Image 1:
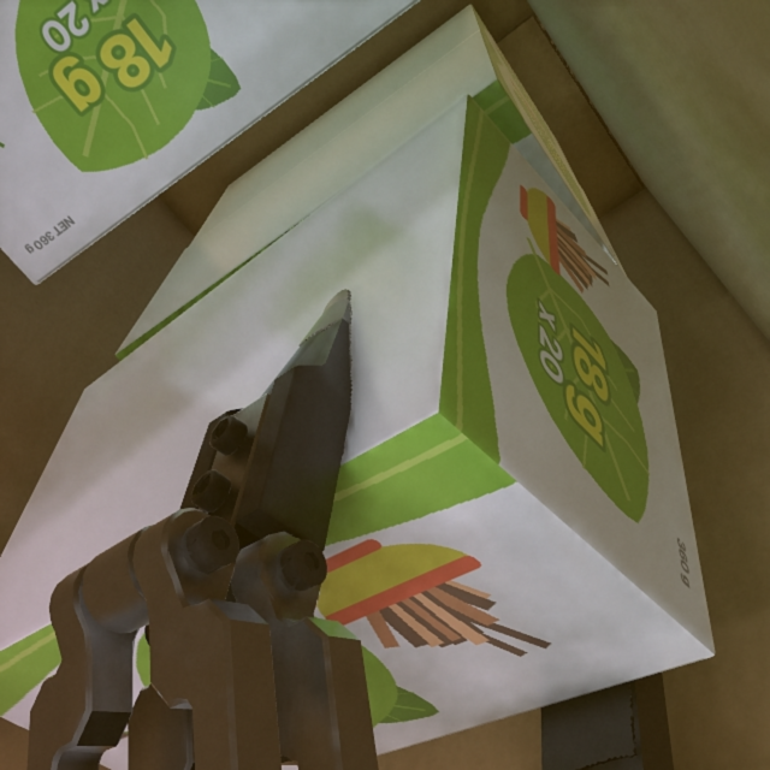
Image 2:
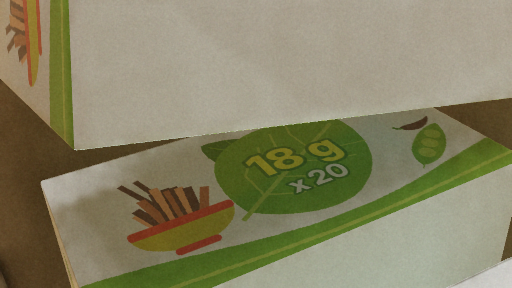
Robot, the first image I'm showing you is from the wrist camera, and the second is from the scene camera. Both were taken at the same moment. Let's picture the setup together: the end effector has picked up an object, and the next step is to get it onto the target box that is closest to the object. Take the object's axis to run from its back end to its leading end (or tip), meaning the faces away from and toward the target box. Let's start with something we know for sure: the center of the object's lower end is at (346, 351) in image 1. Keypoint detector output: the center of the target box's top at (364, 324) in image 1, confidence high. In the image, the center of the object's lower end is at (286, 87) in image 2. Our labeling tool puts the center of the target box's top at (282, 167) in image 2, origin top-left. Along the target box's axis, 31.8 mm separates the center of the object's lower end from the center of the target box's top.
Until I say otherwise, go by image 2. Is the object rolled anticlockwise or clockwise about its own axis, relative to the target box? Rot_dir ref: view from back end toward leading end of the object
Anticlockwise
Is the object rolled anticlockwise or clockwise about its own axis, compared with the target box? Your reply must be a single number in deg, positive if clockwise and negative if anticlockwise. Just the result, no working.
-5
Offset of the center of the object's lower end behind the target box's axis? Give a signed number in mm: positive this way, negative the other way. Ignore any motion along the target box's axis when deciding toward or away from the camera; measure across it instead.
-7
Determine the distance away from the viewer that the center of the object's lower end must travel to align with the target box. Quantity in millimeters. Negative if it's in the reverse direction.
7
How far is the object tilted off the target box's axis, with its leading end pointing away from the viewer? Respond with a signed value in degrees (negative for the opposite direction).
-14
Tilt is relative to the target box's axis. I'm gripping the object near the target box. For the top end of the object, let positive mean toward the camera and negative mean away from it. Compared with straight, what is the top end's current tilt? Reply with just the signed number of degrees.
-14
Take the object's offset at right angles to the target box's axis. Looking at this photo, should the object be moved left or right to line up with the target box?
It should be moved left.
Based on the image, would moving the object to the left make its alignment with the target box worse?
No
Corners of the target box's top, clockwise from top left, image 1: (111, 355), (497, 77), (634, 290), (263, 512)
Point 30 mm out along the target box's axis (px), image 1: (358, 371)
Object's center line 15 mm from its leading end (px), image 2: (291, 32)
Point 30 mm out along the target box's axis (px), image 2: (279, 82)
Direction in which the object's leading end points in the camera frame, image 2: [-0.06, 0.95, 0.29]
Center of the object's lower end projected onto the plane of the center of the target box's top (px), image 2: (288, 180)
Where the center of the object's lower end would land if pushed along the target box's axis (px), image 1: (355, 301)
